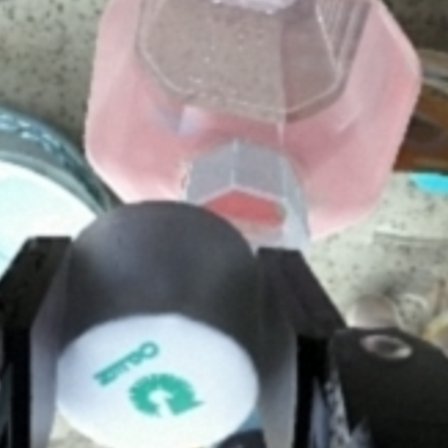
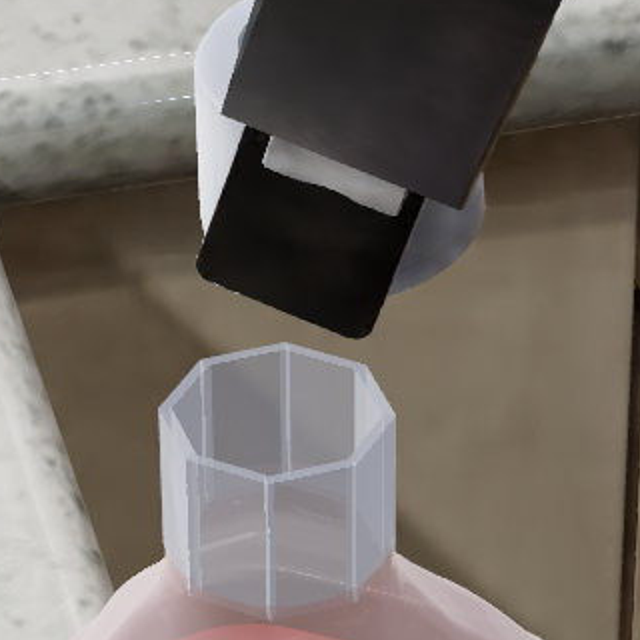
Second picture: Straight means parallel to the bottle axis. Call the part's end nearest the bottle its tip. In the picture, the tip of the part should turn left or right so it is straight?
left
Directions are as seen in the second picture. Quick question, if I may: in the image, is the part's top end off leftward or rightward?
It is off 5° leftward.
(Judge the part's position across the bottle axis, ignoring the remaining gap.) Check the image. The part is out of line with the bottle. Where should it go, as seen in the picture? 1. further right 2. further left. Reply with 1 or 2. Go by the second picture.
2
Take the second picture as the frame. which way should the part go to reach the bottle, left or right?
left
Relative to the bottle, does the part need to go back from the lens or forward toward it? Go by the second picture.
Forward toward the lens, 12 mm.
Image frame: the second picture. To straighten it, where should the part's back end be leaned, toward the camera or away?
It should be leaned away from the camera.
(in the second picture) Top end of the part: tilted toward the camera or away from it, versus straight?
Toward
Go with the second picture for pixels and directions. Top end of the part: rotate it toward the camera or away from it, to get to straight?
Away
